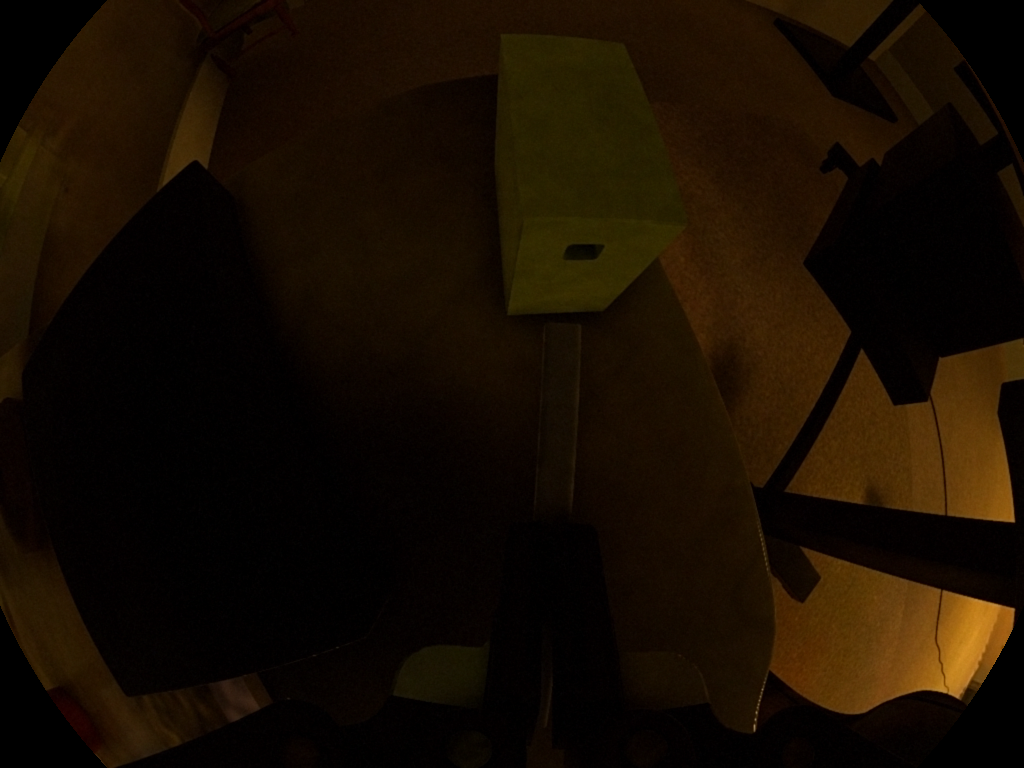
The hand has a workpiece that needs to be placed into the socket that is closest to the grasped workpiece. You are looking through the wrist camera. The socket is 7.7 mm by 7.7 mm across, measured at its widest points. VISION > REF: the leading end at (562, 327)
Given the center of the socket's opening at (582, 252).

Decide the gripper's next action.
Swing the workpiece's back end 8 degrees to the right, pivoting on its leading end. Roll it 5 degrees clockwise, as seen from its back end. Shift the workpiece 6.0 mm to the right and 2.1 mm toward the viewer. Then guide it straight in.
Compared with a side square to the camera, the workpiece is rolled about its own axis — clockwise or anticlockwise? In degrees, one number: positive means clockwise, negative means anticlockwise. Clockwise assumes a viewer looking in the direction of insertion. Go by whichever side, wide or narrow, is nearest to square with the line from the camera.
6
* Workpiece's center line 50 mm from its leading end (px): (547, 574)
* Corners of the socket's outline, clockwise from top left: (568, 244), (606, 244), (596, 260), (560, 260)
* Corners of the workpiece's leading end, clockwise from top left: (545, 322), (582, 324), (576, 332), (543, 330)
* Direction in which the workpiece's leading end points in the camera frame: [0.06, -1.00, 0.08]
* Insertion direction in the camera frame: [-0.08, -0.99, 0.10]
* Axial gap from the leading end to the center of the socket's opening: 14.6 mm
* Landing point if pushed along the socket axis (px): (554, 260)
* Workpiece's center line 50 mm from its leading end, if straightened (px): (580, 574)
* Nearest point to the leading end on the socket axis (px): (592, 321)
